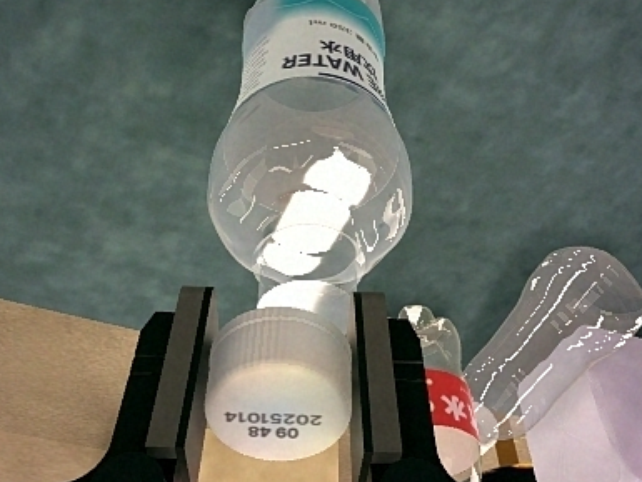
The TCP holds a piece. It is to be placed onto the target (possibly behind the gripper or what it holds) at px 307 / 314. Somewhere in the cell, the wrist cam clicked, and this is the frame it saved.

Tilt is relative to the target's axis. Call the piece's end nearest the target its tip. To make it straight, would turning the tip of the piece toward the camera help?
Yes
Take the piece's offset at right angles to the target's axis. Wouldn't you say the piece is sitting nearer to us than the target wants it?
Yes
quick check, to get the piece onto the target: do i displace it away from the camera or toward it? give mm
away from the camera, 8.1 mm
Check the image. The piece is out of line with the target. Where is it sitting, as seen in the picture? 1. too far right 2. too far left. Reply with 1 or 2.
2
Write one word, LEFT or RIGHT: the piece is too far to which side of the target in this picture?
LEFT
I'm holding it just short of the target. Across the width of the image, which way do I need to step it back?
To the right.
